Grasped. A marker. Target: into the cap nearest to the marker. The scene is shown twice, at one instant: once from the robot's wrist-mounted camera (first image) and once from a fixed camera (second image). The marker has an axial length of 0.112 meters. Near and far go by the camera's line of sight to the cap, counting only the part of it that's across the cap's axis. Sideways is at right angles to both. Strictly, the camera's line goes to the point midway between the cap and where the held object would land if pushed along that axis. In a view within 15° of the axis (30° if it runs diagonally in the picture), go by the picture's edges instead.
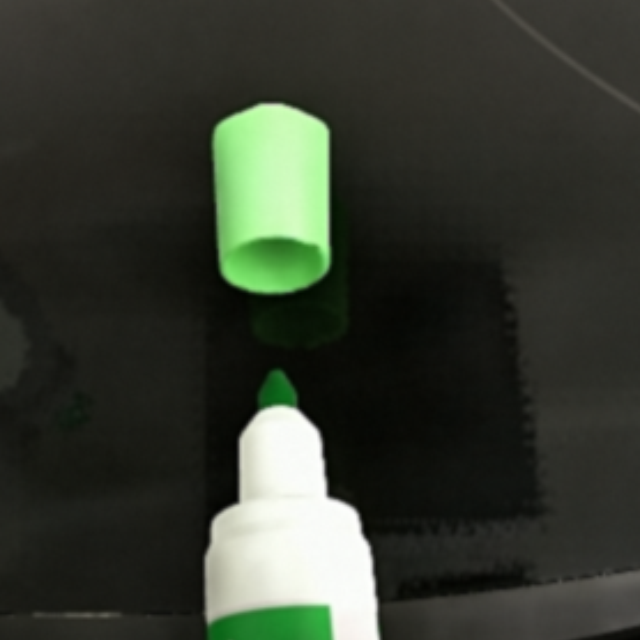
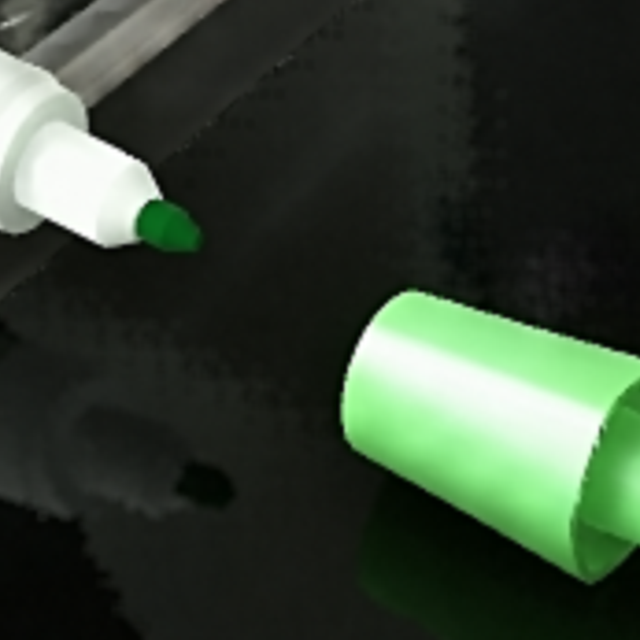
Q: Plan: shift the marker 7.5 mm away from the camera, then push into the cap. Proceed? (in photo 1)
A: Not yet. Tilt the marker's tail end 9° away from the camera, pivoting on its leading end. Then make that move, and push it straight in.
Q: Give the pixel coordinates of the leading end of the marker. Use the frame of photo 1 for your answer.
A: (276, 372)
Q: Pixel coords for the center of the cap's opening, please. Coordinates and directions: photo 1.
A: (274, 266)
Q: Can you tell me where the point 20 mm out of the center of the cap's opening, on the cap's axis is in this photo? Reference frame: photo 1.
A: (280, 398)
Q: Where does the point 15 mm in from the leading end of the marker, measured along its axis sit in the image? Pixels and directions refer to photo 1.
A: (282, 488)
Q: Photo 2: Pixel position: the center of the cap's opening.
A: (389, 371)
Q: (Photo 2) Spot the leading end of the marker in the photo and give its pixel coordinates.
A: (199, 243)
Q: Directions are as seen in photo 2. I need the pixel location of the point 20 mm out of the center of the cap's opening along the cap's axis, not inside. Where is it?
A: (212, 295)
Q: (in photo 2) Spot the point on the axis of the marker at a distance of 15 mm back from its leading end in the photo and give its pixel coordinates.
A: (74, 179)
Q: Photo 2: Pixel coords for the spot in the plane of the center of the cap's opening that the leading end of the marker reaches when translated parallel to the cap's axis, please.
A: (376, 316)
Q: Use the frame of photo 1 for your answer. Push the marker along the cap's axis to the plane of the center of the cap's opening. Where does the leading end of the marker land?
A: (270, 236)
